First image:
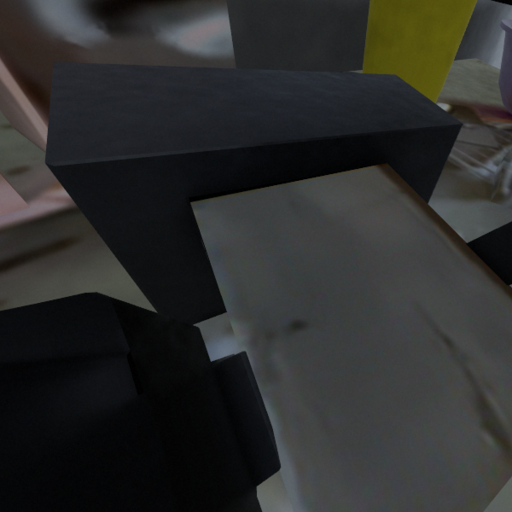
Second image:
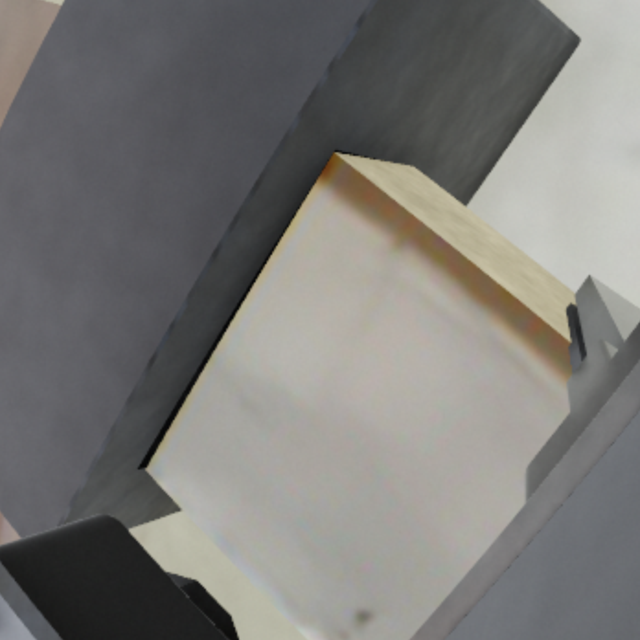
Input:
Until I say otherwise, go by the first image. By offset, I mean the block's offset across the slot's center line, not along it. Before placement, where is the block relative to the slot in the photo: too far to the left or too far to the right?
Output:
It's too far to the right.
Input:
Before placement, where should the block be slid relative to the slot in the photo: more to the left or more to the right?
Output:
It should be slid more to the left.
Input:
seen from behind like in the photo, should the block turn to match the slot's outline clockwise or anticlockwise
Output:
clockwise
